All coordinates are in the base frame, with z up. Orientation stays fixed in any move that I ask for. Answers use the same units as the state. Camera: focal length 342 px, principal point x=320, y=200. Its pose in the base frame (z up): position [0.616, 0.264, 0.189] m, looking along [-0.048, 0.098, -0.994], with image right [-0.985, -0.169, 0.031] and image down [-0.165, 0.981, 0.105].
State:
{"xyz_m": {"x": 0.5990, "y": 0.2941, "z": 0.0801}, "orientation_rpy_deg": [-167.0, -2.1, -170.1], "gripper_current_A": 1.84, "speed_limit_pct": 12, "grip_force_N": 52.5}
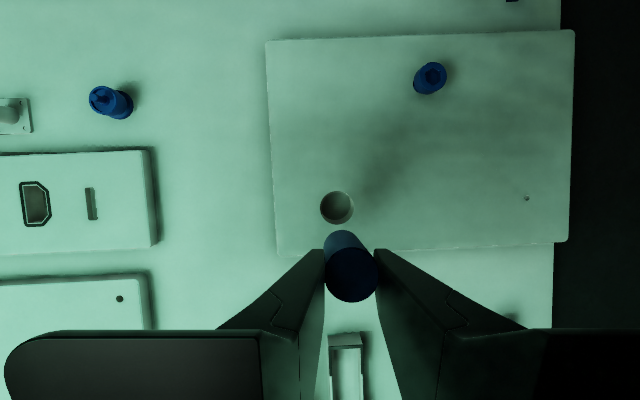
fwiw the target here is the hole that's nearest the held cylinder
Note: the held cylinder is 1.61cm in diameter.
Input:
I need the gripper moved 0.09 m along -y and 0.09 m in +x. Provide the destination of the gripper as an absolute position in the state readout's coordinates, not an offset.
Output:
{"x": 0.6890, "y": 0.2041, "z": 0.0801}
